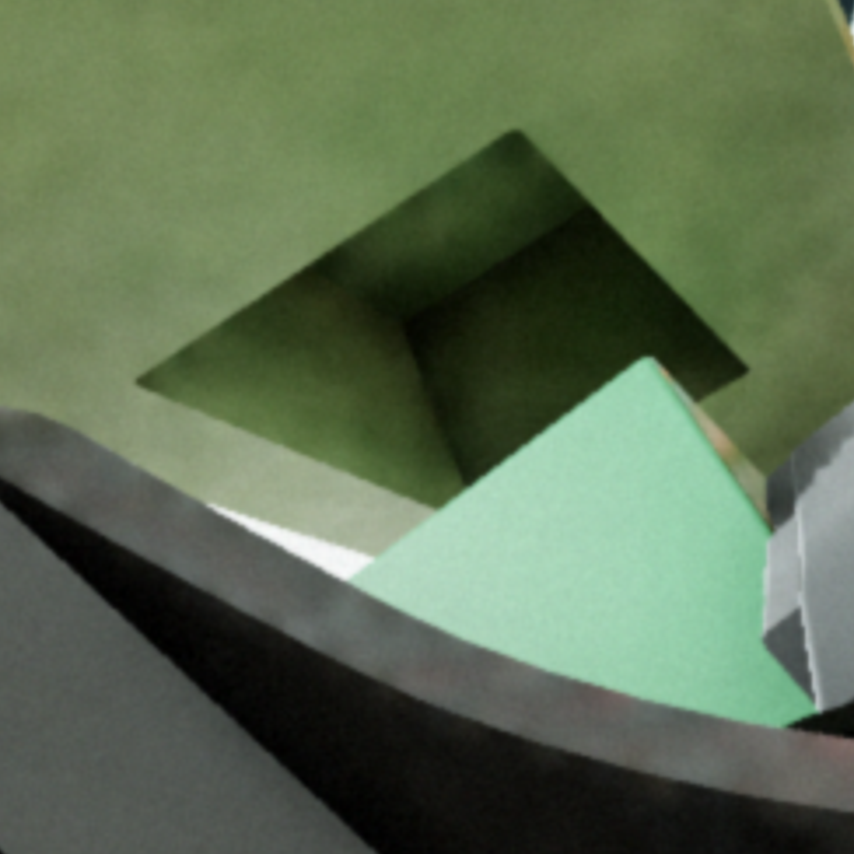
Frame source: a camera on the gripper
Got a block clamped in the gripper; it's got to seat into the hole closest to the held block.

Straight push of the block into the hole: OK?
Not yet. Tilt the block's back end 10° left and 4° to the near side, pivoting on its leading end. Roll it 5° counterclockwise, as seen from its back end. Then guide it straight in.

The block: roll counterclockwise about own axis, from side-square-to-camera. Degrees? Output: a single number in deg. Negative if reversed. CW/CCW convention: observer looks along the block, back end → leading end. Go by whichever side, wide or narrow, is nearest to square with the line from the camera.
11

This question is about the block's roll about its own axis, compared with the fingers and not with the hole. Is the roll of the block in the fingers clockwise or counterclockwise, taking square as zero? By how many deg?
8° clockwise
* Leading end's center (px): (570, 543)
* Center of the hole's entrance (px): (493, 375)
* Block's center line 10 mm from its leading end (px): (649, 662)
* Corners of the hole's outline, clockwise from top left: (129, 382), (516, 125), (751, 370), (479, 528)
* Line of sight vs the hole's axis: 60°
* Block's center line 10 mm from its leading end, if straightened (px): (624, 673)
